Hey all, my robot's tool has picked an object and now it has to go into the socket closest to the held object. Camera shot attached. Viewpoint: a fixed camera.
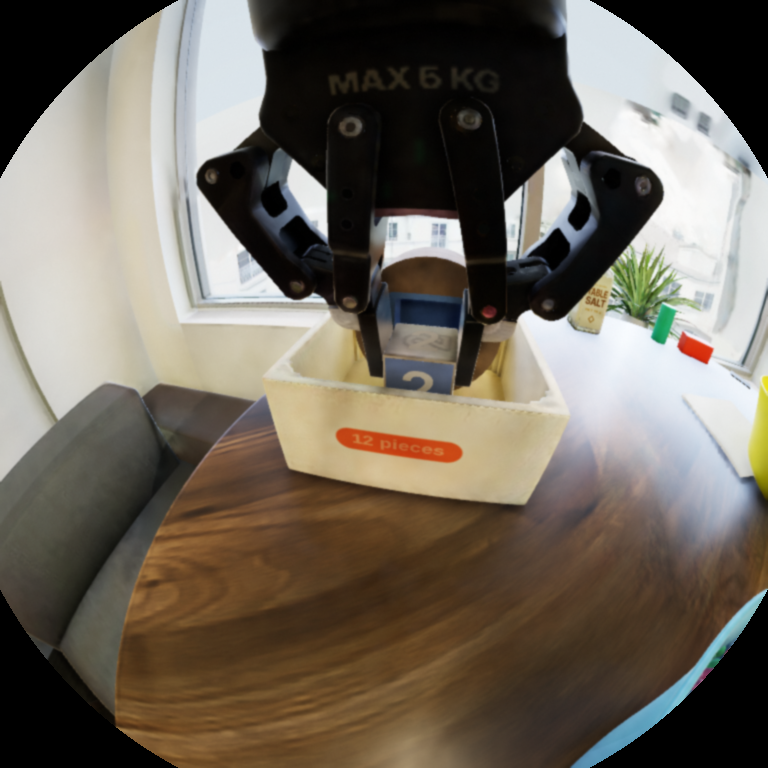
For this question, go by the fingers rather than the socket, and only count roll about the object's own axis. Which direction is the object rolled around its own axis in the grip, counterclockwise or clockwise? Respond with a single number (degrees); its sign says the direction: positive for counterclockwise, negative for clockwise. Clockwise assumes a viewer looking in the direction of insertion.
-1
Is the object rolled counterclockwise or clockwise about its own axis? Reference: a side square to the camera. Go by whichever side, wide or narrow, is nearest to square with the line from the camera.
Counterclockwise
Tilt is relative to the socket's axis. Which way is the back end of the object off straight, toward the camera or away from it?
Away from the camera, by 5°.
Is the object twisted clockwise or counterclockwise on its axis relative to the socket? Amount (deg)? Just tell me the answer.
0 degrees
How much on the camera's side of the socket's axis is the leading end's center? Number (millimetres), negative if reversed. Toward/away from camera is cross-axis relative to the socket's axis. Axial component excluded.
-9.6
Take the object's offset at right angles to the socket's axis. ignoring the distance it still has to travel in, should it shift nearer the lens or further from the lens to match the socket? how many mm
nearer the lens, 9.6 mm
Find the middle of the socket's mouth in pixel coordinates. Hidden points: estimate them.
(427, 331)
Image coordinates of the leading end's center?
(425, 351)
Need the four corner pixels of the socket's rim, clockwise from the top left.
(394, 298), (463, 304), (456, 363), (393, 357)
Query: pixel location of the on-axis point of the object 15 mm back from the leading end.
(421, 368)
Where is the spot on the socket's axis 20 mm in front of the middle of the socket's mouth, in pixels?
(423, 350)
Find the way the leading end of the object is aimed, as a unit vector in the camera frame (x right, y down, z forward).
[0.22, -0.61, 0.76]
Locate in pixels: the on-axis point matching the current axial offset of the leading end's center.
(426, 333)
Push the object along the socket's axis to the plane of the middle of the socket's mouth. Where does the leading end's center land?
(425, 349)
